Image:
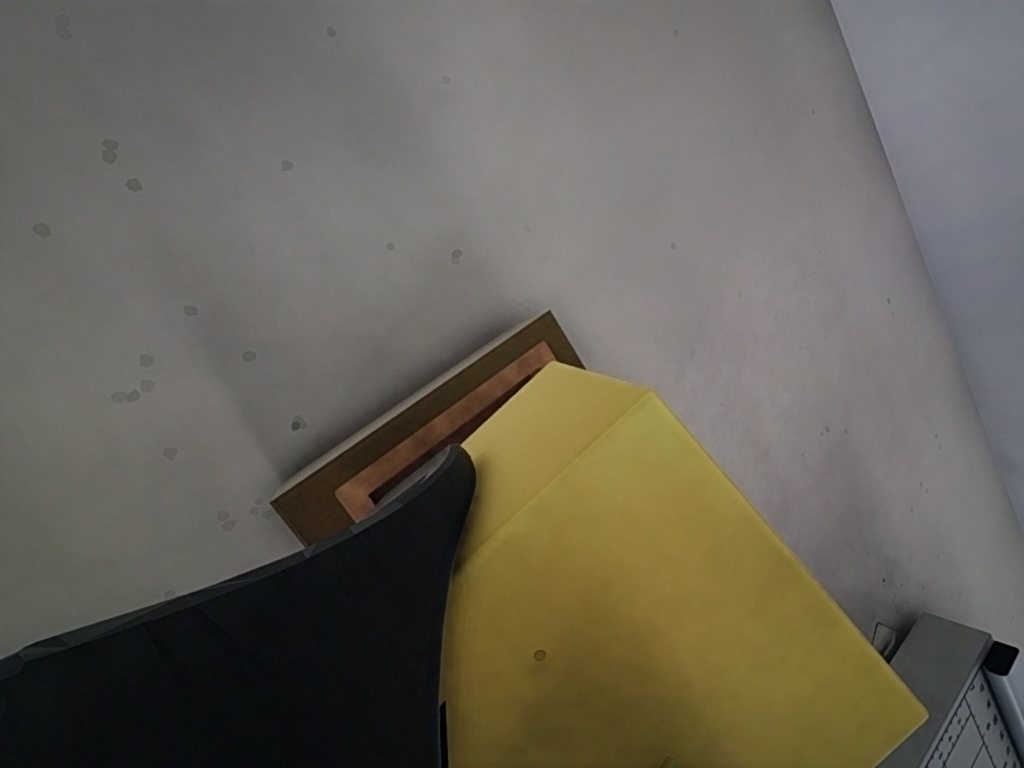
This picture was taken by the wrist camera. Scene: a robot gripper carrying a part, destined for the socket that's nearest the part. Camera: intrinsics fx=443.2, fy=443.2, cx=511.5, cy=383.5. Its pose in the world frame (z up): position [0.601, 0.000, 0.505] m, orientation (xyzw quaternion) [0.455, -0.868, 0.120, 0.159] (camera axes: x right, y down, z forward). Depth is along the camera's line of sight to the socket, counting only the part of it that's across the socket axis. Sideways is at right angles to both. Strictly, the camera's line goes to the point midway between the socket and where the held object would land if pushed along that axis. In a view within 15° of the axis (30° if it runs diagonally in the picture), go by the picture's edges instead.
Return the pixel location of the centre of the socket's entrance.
(519, 510)
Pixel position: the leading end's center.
(543, 527)
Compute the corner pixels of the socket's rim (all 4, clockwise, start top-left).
(366, 495), (540, 366), (638, 522), (495, 668)
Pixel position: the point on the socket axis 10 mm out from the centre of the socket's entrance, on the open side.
(533, 518)
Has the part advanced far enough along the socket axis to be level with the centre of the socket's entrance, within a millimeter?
no
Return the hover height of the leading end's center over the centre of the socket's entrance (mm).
17.8 mm
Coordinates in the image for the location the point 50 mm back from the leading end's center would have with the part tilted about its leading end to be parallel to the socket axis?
(696, 606)
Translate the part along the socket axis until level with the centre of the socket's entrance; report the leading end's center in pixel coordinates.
(515, 512)
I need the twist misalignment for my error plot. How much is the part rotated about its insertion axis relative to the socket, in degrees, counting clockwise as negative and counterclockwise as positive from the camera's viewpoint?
9°
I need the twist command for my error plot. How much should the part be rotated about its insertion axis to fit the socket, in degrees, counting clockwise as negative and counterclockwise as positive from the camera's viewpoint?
-9°
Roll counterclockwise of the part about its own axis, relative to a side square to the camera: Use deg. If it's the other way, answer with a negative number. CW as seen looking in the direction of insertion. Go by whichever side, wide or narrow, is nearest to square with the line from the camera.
21
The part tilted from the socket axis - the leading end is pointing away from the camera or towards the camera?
away
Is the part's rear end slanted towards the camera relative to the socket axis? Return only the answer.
yes
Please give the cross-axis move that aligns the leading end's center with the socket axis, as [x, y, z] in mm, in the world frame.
[-0.2, -1.1, 0.0]
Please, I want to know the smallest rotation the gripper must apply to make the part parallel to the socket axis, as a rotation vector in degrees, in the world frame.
[20, -1, 0]
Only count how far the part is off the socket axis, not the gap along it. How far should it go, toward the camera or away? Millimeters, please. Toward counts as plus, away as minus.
-0.6 mm
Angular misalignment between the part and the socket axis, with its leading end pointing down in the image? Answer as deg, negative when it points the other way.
-17
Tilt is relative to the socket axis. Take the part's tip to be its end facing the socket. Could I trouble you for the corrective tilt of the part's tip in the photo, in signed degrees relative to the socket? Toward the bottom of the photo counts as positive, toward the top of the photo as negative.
+17°
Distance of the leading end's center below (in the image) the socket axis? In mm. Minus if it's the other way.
0.9
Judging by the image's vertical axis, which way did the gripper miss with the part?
Down
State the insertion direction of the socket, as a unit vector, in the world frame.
[0.00, 0.00, -1.00]
